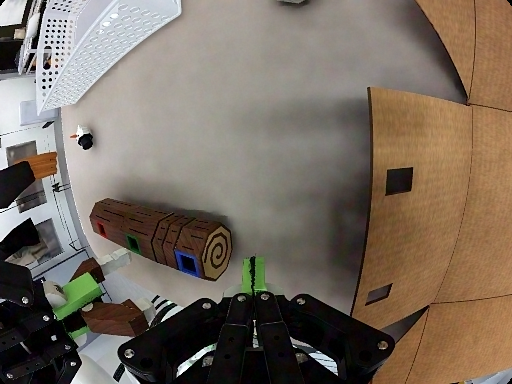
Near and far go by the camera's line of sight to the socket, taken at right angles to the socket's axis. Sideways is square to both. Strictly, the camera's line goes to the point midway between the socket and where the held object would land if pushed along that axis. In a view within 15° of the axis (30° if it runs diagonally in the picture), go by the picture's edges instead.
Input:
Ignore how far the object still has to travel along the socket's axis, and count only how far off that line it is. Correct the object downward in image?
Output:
No
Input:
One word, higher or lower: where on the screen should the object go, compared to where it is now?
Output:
higher
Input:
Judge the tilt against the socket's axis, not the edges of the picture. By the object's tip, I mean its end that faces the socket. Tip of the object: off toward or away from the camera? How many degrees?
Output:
Toward, 6°
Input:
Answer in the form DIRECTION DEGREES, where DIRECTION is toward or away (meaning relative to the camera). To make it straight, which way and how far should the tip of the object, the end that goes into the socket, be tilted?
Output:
away 6
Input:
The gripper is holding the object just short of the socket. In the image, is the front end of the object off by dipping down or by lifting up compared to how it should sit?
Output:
down
